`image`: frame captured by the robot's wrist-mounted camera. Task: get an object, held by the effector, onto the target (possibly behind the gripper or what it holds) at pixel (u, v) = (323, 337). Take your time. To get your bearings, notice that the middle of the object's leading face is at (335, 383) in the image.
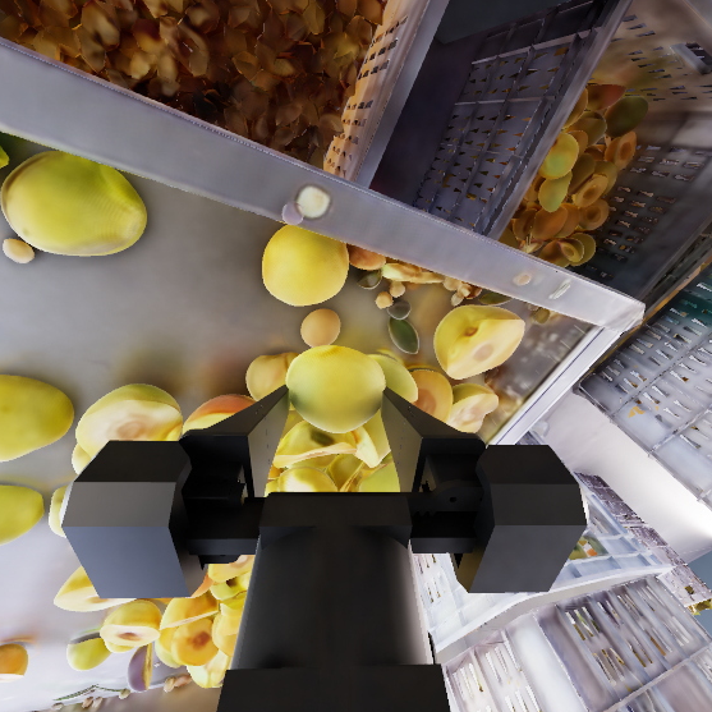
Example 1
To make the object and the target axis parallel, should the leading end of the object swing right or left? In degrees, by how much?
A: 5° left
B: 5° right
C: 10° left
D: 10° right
C
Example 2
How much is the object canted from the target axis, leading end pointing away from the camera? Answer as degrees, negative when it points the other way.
10
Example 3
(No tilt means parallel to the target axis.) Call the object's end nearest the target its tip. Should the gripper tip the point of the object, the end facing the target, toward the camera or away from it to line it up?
Toward the camera
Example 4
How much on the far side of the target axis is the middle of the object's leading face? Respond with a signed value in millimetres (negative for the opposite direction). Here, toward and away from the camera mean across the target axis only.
7
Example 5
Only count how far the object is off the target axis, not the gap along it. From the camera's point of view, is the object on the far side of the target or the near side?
The far side
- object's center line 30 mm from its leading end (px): (335, 415)
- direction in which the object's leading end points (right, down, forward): [-0.04, -0.44, 0.90]
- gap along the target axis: 42 mm
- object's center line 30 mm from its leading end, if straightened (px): (345, 419)
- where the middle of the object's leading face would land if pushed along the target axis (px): (324, 344)
